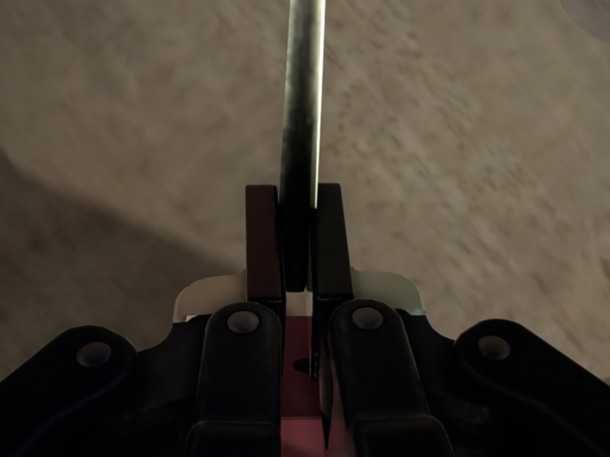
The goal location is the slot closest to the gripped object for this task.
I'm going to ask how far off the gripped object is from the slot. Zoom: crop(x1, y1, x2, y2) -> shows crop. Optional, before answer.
crop(120, 167, 410, 457)
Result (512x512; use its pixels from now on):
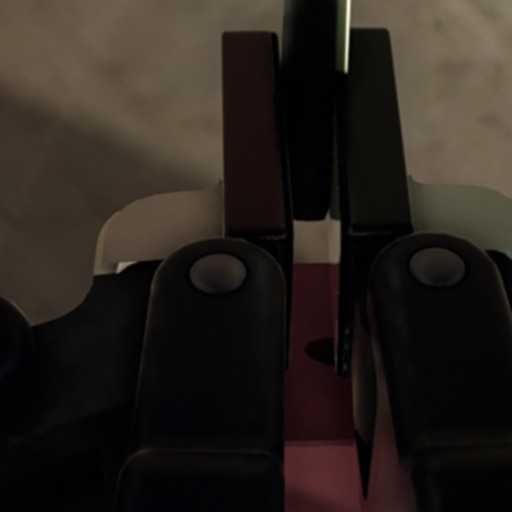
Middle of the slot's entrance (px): [351, 352]
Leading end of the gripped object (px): [306, 218]
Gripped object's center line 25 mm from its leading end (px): [315, 39]
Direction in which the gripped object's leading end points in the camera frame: [-0.05, 0.82, 0.57]
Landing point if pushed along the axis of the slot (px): [301, 338]
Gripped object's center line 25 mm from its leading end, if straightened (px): [315, 27]
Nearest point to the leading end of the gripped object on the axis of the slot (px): [360, 232]
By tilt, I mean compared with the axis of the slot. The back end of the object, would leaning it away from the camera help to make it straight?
Yes
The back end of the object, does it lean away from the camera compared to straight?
No
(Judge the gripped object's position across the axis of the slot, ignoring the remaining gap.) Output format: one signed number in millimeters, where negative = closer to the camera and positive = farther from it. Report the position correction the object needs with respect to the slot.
-2
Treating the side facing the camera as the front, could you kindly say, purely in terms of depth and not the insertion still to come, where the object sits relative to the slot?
Behind it
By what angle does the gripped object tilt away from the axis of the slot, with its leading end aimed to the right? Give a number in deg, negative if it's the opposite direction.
0
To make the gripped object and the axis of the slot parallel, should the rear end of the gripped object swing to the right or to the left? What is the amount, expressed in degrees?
0 deg
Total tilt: 6 deg
